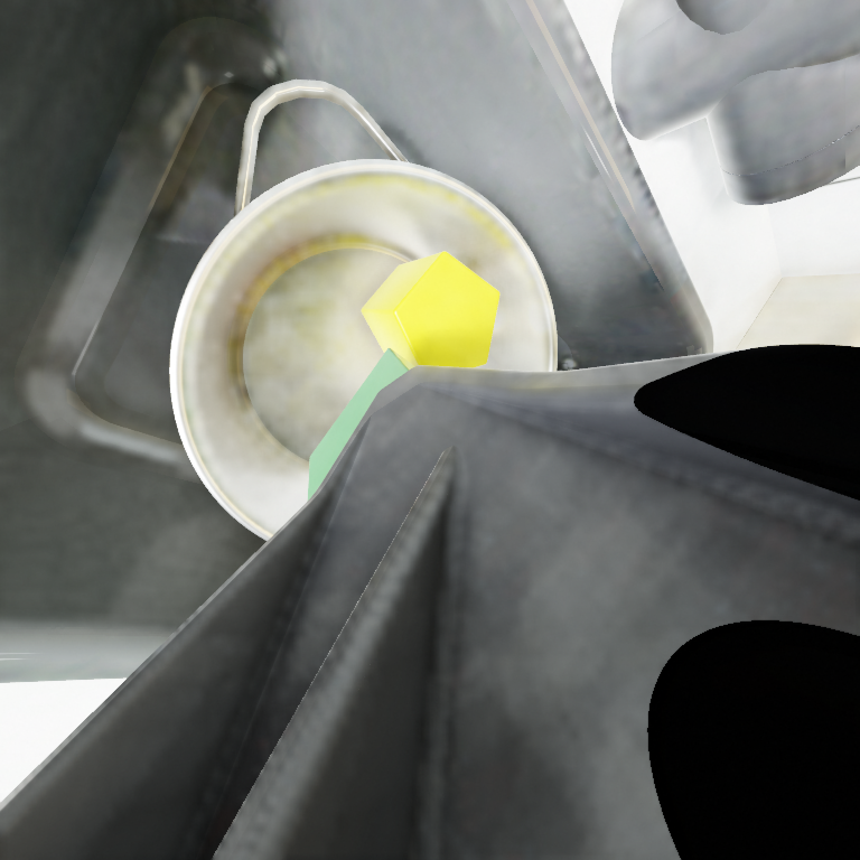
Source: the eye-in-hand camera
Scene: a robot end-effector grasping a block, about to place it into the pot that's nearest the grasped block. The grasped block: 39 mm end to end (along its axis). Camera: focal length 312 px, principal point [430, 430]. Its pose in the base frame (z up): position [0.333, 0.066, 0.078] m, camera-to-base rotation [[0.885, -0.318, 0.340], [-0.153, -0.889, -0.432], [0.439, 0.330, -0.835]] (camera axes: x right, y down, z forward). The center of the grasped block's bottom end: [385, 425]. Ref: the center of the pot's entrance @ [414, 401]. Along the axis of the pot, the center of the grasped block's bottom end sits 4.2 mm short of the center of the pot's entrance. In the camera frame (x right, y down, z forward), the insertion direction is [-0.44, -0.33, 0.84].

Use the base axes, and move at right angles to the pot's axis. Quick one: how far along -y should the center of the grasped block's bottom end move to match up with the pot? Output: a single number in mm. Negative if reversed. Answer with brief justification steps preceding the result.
Move right ≈ 11.4 mm, along [0.99, -0.17, 0.00]
Move down in the image ≈ -4.8 mm, along [-0.17, -0.99, 0.00]
y: 11.4 × -0.17 + -4.8 × -0.99 = 2.8 mm
So: -2.8
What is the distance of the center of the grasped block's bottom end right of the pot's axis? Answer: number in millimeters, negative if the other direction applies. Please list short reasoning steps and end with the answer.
Leading end at [385, 425], pot at [414, 401]
Gap along the axis ≈ 4.2 mm
Pushed straight in, it lands at [381, 421]
Its miss has a component of 34.9 px left
Scale that way ≈ 3.07 px/mm
Offset = 34.9 / 3.07 = 11.4 mm
So: -11.4
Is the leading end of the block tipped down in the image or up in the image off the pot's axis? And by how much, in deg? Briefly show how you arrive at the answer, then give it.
Leading end at [385, 425]
10 mm back along its center line: [392, 441]
If it were straight, that would be at [397, 437]
The difference has a component of 2.8 px down in the image
At about 3.45 px/mm, that's 2.8 / 3.45 = 0.8 mm
Its rear end leans asin(0.8 / 10) = 5° that way, so its leading end points up in the image
So: 5° up
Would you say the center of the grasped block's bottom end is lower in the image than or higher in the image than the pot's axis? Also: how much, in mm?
4.8 mm lower
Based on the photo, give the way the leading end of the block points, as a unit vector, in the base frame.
[0.15, 0.06, -0.99]
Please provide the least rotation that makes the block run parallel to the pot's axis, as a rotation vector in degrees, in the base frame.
[-3, 9, 0]
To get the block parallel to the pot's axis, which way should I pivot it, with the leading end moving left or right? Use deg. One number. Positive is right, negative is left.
-8
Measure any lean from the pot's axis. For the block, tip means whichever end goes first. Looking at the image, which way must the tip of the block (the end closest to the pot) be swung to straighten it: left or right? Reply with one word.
left
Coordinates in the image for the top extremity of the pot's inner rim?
[410, 174]
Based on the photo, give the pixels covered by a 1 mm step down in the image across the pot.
3.1
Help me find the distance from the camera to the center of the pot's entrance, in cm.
9.8 cm
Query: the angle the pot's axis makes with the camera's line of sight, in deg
28
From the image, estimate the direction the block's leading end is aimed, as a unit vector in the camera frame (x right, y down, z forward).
[-0.31, -0.42, 0.85]
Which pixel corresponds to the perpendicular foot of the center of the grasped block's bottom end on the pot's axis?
[420, 405]
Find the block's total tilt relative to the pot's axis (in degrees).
9
